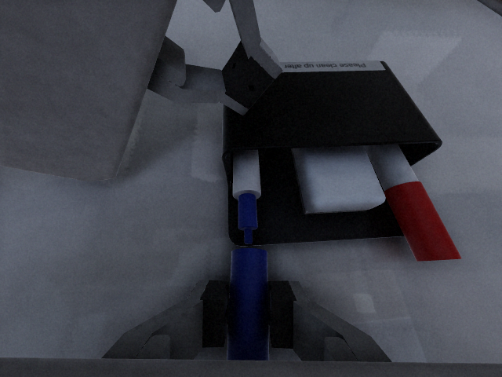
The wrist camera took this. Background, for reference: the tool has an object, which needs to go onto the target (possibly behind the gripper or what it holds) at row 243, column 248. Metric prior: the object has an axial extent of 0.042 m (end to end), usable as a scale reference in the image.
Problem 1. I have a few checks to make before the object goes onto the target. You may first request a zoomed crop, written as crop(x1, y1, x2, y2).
crop(210, 220, 310, 320)
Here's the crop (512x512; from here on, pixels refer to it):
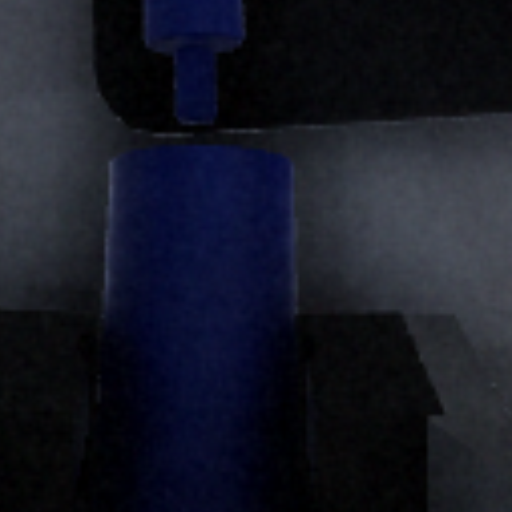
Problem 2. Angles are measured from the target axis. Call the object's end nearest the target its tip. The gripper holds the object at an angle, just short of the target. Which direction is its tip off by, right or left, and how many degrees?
Right, 4 degrees
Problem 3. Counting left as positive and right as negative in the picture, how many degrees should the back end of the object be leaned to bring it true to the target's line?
-4°
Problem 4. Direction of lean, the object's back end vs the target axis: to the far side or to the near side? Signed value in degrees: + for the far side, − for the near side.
-7
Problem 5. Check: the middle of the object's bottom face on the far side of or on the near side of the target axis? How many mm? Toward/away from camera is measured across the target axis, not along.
Unclear from this view: somewhere between 5.0 mm to the near side and 9.0 mm to the far side. I'd look again from closer, or from another side.
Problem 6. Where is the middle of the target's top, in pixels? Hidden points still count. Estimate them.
(197, 122)
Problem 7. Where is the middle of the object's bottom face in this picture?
(202, 165)
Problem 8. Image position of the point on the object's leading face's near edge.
(202, 144)
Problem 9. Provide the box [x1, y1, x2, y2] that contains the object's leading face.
[110, 144, 293, 182]
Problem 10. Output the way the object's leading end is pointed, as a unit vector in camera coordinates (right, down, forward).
[0.01, -0.85, 0.53]
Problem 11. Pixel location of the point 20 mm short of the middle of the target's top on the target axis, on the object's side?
(207, 342)
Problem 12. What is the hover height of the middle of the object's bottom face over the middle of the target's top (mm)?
4.2 mm
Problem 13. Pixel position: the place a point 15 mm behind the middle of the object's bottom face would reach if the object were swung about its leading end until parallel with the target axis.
(210, 331)
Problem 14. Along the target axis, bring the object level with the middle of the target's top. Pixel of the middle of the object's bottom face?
(200, 123)
